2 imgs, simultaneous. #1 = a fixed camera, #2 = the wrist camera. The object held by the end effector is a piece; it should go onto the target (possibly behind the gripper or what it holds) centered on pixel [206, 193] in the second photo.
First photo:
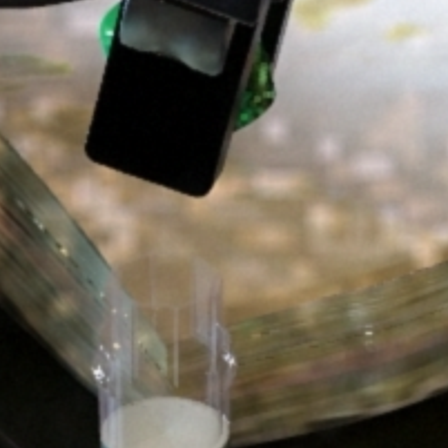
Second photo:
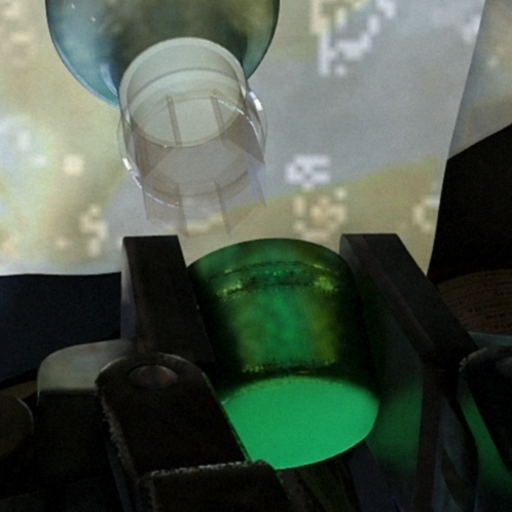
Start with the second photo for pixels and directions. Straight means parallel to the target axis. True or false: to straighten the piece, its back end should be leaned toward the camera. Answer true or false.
true

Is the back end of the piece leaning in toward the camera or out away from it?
away

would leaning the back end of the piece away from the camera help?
no

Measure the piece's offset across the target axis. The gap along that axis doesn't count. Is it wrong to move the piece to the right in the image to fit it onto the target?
Yes

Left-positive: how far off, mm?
-4 mm

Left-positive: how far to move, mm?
4 mm

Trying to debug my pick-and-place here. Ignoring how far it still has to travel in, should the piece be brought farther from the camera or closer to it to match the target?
Farther
